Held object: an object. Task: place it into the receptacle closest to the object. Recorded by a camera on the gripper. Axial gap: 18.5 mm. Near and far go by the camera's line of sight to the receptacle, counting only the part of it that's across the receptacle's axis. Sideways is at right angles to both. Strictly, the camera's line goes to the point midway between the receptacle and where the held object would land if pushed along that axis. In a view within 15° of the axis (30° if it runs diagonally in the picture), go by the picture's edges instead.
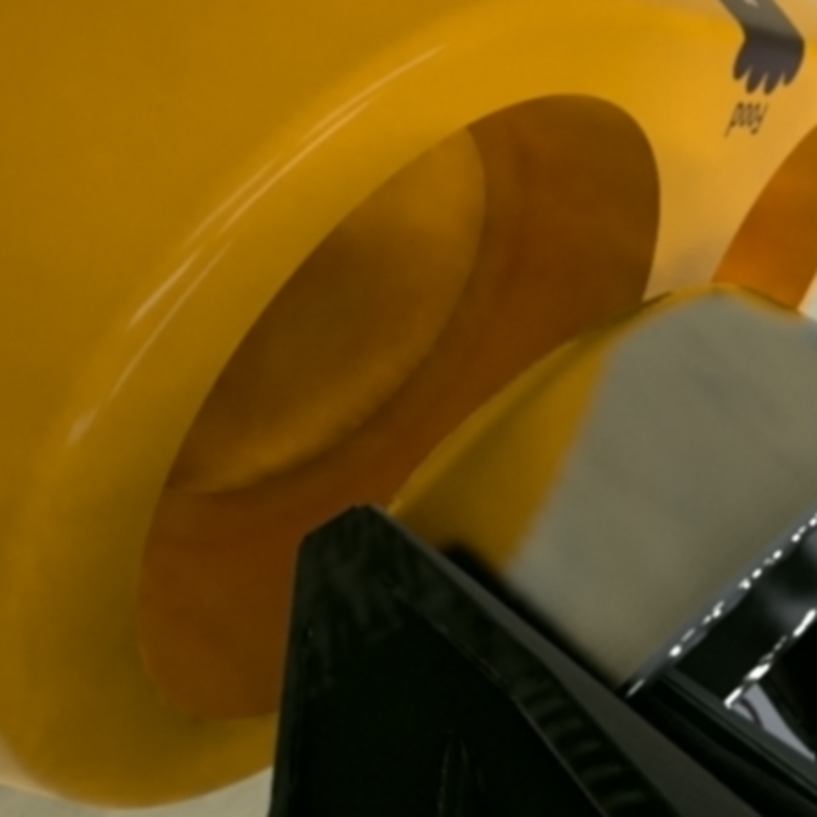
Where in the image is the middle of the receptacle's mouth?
[467, 404]
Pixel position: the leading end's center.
[556, 475]
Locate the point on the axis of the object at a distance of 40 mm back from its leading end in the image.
[705, 672]
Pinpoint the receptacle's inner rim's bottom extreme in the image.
[232, 721]
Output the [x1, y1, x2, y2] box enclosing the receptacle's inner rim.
[138, 93, 659, 718]
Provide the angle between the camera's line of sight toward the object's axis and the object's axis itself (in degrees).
71.6°
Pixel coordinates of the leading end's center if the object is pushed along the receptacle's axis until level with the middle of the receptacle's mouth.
[486, 419]
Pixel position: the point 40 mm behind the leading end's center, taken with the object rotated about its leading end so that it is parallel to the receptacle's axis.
[742, 623]
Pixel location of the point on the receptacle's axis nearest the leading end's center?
[540, 462]
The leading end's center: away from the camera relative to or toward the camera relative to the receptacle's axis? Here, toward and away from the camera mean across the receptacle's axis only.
away
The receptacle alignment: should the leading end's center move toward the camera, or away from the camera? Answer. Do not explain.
toward
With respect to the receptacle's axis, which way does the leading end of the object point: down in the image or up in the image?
up
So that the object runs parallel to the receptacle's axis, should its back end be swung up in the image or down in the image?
up
